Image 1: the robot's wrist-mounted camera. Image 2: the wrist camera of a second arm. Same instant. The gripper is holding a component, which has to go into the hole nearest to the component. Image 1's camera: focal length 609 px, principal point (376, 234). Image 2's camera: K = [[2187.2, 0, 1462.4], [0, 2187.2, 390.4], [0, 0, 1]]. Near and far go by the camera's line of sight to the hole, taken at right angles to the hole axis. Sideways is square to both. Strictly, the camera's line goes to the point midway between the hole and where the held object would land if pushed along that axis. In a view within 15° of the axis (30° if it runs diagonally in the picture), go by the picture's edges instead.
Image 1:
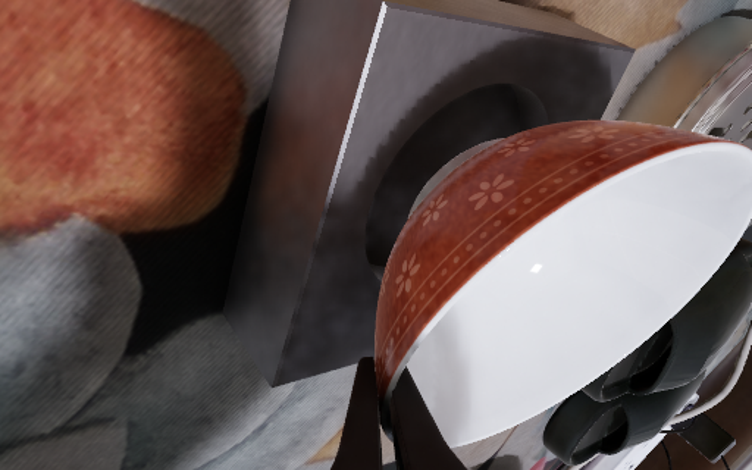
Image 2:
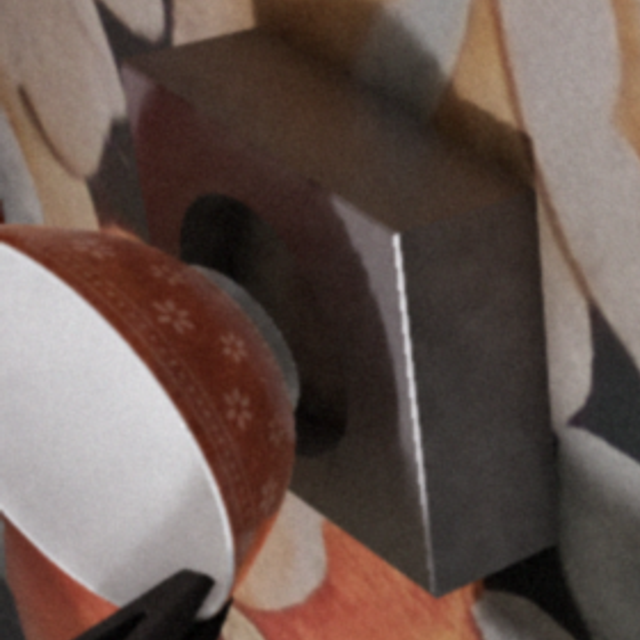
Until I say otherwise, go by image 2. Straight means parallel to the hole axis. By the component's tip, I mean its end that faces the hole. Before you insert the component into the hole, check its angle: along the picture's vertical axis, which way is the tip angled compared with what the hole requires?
Up
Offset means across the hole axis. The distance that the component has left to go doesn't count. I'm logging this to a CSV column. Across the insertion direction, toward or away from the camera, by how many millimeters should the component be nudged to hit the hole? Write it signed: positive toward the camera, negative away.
4
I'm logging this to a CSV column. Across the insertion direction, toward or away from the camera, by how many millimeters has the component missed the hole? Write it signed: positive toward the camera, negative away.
-4
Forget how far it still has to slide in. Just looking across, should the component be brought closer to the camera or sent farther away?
closer
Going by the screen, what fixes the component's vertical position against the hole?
Bring it higher
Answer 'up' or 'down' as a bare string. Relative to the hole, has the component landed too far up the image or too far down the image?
down
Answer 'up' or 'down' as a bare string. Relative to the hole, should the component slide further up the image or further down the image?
up
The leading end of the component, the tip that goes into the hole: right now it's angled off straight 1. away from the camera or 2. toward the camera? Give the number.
1
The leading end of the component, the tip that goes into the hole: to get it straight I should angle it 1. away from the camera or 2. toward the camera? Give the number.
2
